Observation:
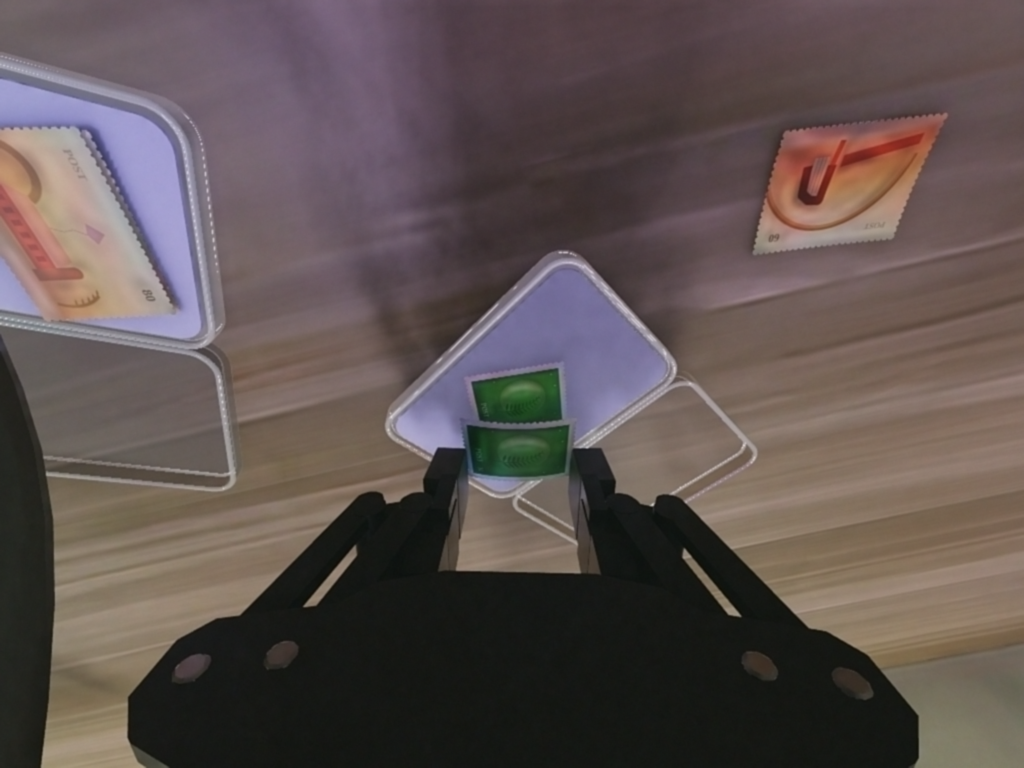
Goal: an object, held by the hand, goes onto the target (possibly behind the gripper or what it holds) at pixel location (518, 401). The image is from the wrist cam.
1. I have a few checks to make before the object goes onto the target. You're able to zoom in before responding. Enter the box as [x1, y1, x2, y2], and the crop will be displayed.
[430, 320, 630, 520]
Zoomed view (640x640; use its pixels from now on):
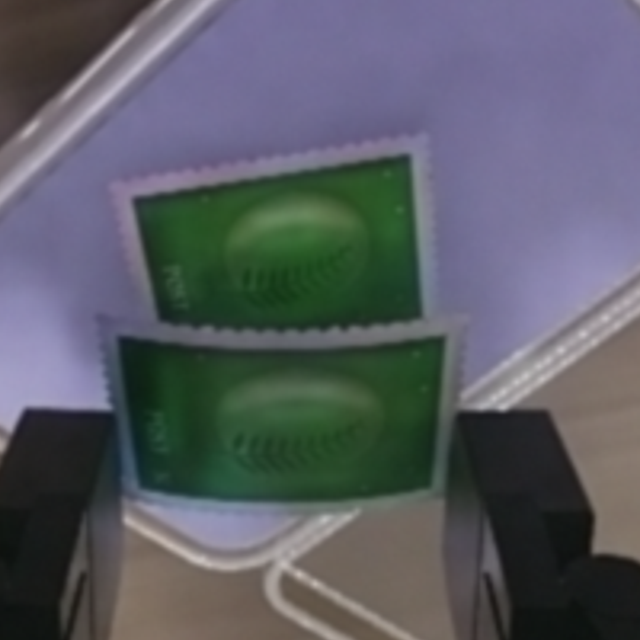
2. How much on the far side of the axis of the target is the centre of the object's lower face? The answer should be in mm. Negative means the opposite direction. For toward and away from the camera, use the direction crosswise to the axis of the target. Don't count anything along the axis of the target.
-0.3
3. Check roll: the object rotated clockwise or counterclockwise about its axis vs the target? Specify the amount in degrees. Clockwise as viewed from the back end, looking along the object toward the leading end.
5° clockwise
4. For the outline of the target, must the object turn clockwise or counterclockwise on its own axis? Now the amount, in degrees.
5° counterclockwise
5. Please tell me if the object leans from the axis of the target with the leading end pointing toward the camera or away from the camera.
toward
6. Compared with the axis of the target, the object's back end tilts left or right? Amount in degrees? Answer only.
7° left
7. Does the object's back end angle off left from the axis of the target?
yes
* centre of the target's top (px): (284, 260)
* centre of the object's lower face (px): (283, 409)
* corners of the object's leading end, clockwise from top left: (93, 310), (470, 307), (449, 495), (122, 496)
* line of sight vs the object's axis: 51°
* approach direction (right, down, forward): [-0.09, -0.59, 0.80]
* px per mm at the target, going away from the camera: 8.0
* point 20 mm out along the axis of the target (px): (308, 406)
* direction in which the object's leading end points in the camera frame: [0.01, -0.68, 0.74]
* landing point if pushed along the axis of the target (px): (262, 261)
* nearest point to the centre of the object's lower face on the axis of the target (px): (308, 408)
